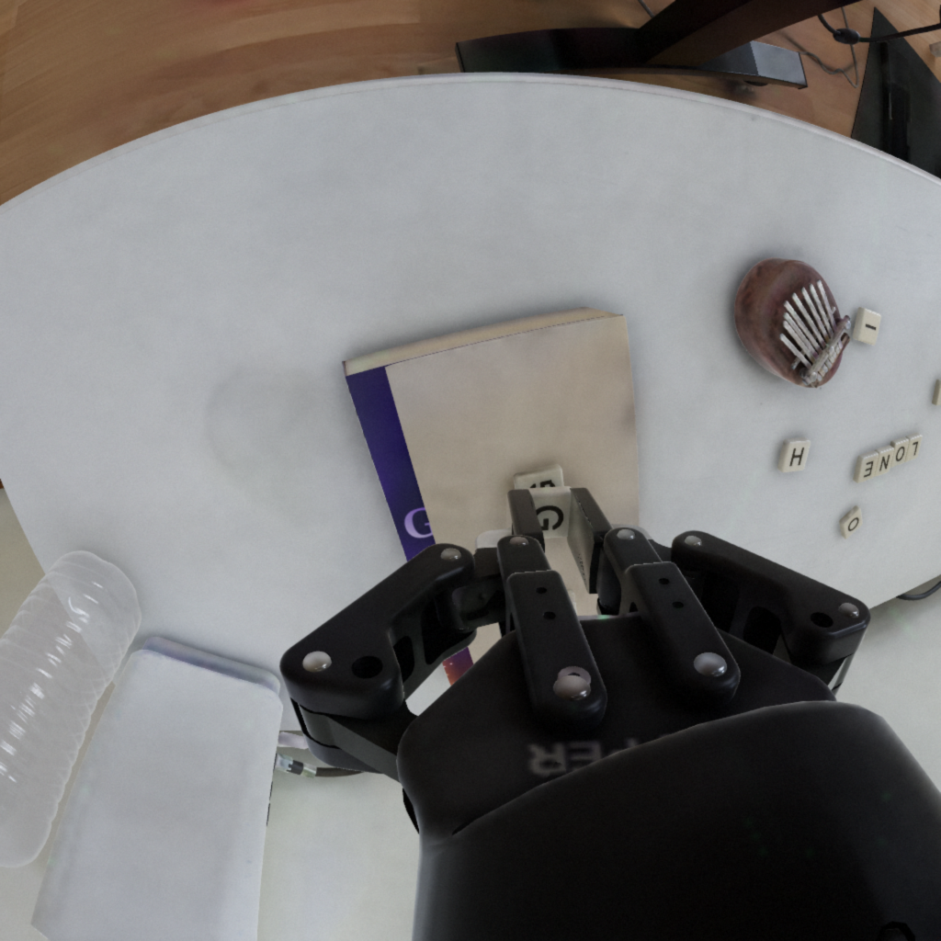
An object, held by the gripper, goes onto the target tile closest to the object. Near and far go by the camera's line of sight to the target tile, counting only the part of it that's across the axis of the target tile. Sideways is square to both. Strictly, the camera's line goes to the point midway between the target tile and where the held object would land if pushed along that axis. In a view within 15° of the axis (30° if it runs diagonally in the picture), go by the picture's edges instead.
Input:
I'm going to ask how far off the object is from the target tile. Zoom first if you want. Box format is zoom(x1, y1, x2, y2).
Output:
zoom(470, 450, 580, 560)
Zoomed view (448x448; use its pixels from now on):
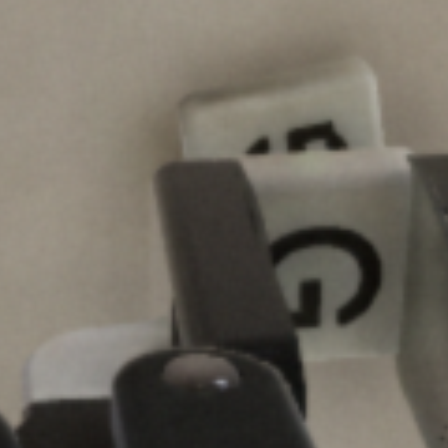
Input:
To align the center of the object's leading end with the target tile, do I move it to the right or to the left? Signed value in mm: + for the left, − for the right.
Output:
-1.5
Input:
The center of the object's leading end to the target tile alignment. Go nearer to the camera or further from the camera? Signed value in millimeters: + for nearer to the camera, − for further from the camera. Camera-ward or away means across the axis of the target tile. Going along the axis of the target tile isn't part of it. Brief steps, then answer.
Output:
Leading end at [306, 244], target tile at [292, 179]
Gap along the axis ≈ 14.7 mm
Pushed straight on, it lands at [269, 166]
Its miss has a component of 22.6 px nearer to the camera
Scale that way ≈ 8.8 px/mm
Offset = 22.6 / 8.8 = 2.6 mm
So: -2.6
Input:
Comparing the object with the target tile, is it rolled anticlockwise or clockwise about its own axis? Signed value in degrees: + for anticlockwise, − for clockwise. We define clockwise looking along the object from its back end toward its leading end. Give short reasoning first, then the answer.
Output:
Across its leading end, its midline runs from [200, 251] to [410, 237]
Matched to the target tile, that would run from [201, 264] to [410, 224]
So it's rolled about 8° clockwise
So: -8
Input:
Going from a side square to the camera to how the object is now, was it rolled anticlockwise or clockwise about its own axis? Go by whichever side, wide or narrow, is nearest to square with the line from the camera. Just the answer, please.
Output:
Clockwise
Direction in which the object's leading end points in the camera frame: [-0.02, -0.45, 0.89]
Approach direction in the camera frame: [-0.11, -0.44, 0.89]
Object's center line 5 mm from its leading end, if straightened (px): [320, 273]
